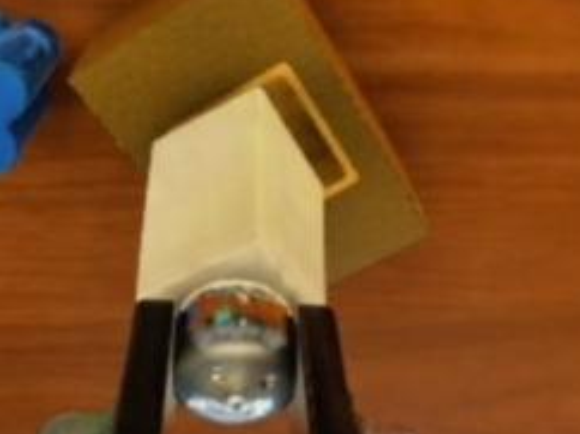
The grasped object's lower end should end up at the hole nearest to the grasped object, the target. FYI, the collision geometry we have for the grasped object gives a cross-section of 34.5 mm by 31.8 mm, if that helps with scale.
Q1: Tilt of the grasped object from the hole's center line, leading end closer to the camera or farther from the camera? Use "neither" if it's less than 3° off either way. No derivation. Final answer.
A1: Closer
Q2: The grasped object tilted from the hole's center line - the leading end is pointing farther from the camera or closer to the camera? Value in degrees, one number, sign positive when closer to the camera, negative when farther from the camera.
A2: 4
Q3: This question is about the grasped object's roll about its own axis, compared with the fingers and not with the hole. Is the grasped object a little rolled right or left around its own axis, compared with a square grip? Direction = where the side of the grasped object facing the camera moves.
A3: Left
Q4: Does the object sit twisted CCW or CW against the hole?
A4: It sits twisted 2° CW.
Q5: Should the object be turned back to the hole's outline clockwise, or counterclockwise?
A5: counterclockwise
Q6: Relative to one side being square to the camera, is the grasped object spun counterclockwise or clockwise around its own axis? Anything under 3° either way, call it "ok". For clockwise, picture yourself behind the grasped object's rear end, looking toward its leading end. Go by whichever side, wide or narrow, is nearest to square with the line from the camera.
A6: Counterclockwise
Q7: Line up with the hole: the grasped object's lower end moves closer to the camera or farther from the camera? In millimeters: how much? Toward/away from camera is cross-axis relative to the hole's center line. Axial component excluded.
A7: Farther, 4 mm
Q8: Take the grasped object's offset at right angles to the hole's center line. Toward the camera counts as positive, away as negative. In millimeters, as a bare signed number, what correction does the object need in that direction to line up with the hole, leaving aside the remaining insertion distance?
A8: -4
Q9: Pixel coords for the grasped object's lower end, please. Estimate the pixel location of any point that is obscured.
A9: (239, 163)
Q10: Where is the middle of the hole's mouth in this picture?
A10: (264, 156)
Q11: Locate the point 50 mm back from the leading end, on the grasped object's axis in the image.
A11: (236, 292)
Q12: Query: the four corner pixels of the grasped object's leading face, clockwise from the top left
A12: (150, 140), (259, 82), (324, 186), (221, 235)
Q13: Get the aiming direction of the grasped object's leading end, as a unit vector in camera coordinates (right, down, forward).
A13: [-0.02, -0.61, 0.79]
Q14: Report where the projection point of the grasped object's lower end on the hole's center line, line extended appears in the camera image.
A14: (265, 176)
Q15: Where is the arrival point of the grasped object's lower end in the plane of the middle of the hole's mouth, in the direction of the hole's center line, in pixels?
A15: (239, 144)
